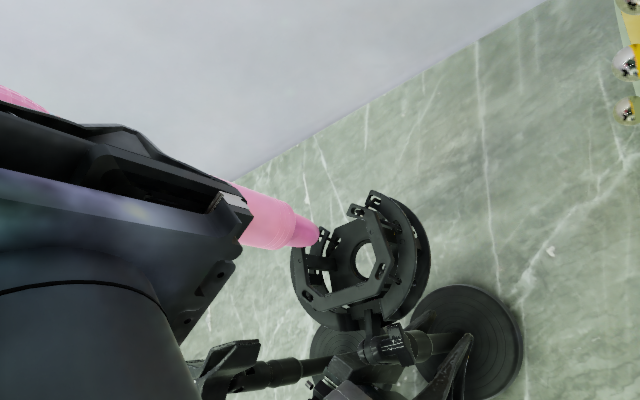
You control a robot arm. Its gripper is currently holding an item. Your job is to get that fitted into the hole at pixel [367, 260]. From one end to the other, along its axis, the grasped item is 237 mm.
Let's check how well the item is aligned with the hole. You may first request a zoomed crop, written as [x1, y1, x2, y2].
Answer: [240, 160, 440, 360]
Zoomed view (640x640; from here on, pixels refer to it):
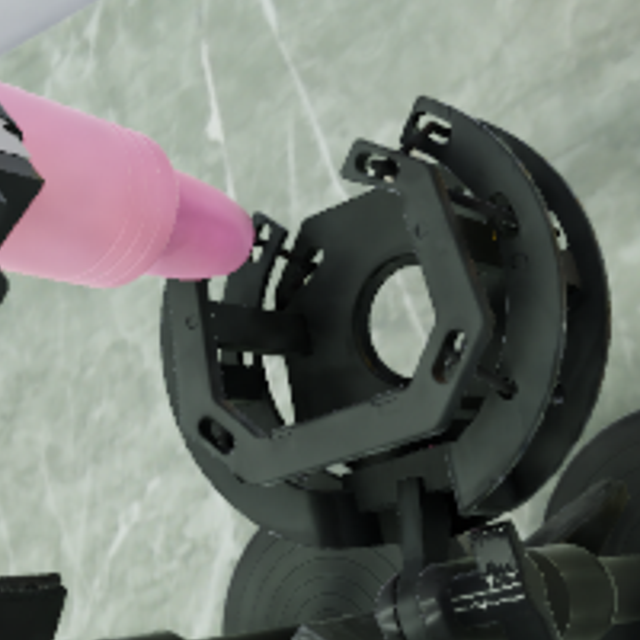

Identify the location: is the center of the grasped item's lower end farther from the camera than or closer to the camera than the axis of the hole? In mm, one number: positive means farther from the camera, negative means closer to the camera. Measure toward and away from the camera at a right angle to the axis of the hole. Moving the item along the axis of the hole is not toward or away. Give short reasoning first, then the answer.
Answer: Leading end at (226, 239), hole at (407, 320)
Gap along the axis ≈ 53.5 mm
Pushed straight in, it lands at (354, 272)
Its miss has a component of 62.2 px farther from the camera
Scale that way ≈ 3.47 px/mm
Offset = 62.2 / 3.47 = 17.9 mm
Answer: 17.9

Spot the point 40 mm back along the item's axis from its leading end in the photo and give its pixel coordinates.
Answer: (103, 205)

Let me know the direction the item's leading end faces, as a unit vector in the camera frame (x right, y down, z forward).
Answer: [0.59, 0.23, 0.77]

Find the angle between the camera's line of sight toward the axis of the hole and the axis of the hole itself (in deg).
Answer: 30 deg

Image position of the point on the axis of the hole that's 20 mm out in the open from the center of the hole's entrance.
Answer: (364, 311)

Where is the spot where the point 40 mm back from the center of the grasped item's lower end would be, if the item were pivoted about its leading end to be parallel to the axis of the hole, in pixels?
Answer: (103, 208)
